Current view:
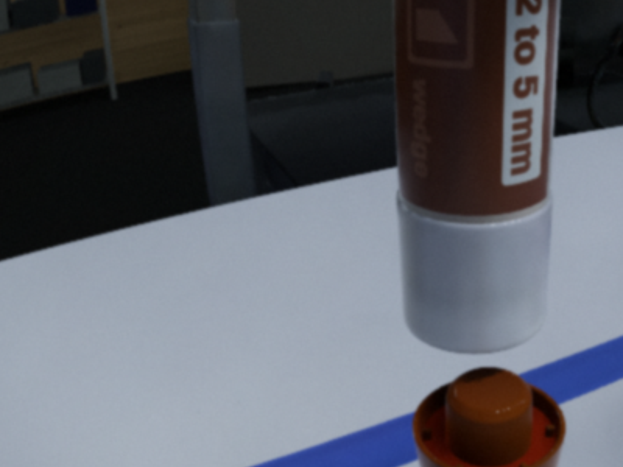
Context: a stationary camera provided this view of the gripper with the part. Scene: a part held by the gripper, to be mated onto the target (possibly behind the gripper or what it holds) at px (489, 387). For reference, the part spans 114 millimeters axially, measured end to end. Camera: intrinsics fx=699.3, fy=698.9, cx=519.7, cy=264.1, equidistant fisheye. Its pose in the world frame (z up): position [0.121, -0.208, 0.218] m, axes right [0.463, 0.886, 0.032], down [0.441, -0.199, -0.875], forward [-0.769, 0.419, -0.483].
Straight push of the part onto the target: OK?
Not yet. Shift the part 1.8 mm right and 9.4 mm to the near side. Then push it straight on.

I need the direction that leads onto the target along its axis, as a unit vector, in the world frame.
[0.00, 0.00, -1.00]

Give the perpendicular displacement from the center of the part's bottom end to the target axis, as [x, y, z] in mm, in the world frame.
[9.3, -2.3, 0.0]

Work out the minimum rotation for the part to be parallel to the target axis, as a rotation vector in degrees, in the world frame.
[0, 0, 0]

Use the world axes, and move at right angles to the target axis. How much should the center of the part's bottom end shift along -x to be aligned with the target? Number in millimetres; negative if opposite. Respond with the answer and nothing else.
-9.3
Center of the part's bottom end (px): (474, 313)
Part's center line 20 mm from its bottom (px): (474, 163)
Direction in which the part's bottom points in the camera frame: [-0.03, 0.87, 0.49]
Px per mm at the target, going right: 8.5
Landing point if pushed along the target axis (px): (474, 341)
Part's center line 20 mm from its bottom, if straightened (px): (474, 163)
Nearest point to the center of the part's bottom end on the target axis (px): (489, 357)
